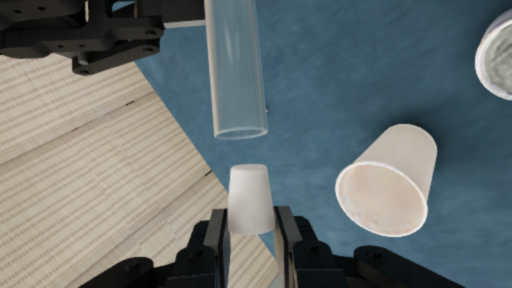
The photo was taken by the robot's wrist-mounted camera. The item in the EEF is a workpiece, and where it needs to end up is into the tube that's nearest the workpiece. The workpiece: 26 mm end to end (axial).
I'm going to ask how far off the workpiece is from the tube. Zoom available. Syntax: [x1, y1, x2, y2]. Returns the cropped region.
[180, 100, 330, 250]
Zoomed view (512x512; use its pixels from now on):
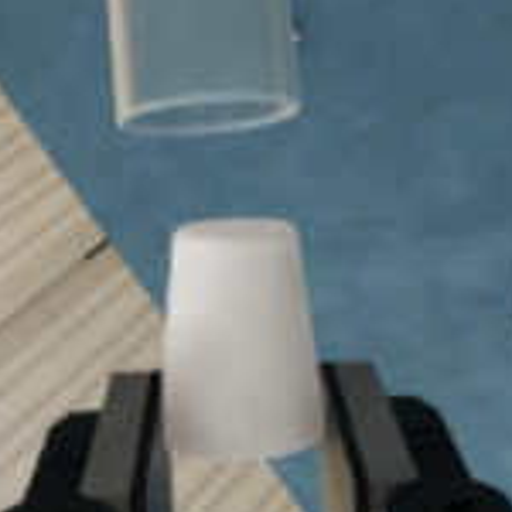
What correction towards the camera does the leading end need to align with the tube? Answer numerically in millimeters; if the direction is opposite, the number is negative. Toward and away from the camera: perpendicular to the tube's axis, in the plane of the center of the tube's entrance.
12
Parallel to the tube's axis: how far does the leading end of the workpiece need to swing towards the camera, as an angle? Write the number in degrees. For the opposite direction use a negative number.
-13
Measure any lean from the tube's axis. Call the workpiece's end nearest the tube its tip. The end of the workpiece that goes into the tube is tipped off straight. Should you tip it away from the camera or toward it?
away
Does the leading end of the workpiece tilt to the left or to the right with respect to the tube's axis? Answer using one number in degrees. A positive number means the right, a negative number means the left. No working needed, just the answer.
3
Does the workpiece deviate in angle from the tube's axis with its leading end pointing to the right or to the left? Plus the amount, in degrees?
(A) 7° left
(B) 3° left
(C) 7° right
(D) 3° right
D
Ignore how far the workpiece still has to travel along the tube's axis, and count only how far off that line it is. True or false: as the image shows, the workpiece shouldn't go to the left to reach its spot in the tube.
False
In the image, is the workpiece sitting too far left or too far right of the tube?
Right
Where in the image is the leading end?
(235, 226)
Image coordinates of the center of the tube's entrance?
(209, 119)
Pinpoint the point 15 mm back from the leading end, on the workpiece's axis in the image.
(239, 346)
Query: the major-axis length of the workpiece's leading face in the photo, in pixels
125
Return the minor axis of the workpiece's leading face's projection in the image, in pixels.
18
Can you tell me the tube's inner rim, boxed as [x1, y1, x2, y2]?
[128, 102, 291, 134]
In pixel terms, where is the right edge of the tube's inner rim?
(291, 112)
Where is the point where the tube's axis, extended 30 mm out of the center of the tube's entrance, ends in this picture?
(232, 386)
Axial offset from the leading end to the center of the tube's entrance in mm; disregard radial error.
11 mm
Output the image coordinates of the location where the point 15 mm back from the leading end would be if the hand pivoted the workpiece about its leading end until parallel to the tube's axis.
(246, 349)
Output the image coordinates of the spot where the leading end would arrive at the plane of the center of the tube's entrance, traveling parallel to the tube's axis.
(226, 135)
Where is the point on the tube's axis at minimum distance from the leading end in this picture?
(218, 218)
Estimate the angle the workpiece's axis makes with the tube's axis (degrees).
14
